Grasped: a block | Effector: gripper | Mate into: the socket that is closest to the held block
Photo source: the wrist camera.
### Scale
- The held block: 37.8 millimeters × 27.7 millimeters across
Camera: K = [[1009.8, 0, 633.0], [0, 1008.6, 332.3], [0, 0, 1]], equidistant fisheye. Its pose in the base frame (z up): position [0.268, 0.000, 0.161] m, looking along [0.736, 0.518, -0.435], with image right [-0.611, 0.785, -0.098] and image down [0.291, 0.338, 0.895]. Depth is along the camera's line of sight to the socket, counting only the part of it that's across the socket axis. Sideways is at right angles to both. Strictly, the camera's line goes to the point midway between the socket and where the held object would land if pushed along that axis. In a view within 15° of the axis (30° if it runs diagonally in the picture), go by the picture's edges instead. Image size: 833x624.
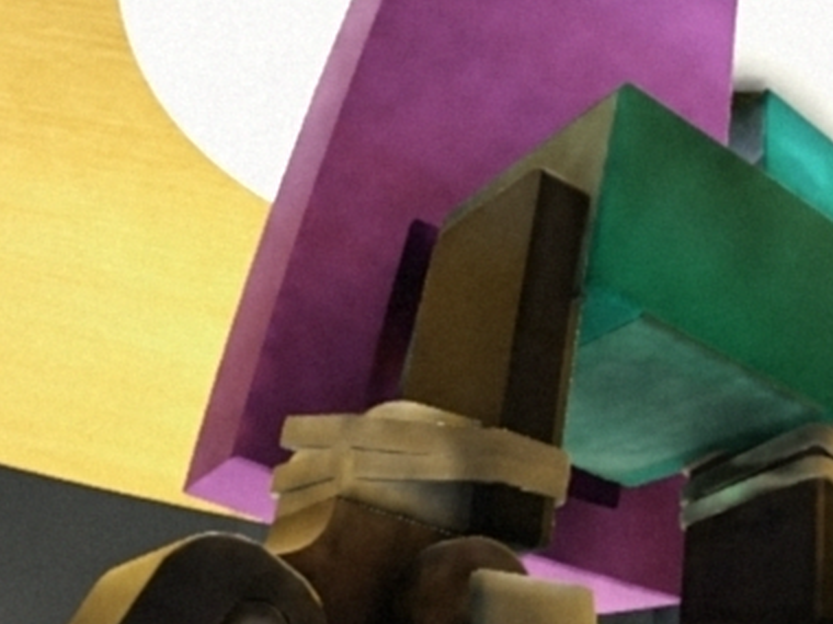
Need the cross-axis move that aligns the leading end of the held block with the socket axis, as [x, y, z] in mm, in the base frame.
[0.0, 0.4, -0.1]
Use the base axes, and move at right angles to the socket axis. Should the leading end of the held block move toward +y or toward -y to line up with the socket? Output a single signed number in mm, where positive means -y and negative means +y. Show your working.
Move toward the bottom of the picture ≈ 0.2 mm, along [0.00, 0.67, 0.75]
Move away from the viewer ≈ 0.3 mm, along [0.00, 0.75, -0.67]
y: 0.2 × 0.67 + 0.3 × 0.75 = 0.4 mm
Answer: -0.4
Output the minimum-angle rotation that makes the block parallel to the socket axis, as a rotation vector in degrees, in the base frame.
[0, 2, 2]
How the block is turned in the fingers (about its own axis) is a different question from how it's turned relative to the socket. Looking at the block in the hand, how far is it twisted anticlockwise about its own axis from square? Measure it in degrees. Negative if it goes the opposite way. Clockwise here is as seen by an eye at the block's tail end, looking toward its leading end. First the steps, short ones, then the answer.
Across its leading end, its midline runs from (519, 450) to (552, 271)
Square in the fingers, that would run from (523, 452) to (548, 269)
So it's rolled about 3° clockwise
Answer: -3
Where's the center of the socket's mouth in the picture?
(515, 369)
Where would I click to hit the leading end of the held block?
(536, 357)
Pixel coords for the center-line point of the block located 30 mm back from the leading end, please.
(686, 282)
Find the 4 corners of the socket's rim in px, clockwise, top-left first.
(410, 214), (643, 324), (617, 516), (356, 423)
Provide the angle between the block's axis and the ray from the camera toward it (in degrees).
40°
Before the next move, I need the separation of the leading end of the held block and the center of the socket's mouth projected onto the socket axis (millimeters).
6.2 mm
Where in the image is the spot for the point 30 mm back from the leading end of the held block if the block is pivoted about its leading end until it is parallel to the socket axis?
(678, 285)
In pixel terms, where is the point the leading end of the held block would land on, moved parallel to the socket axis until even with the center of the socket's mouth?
(512, 369)
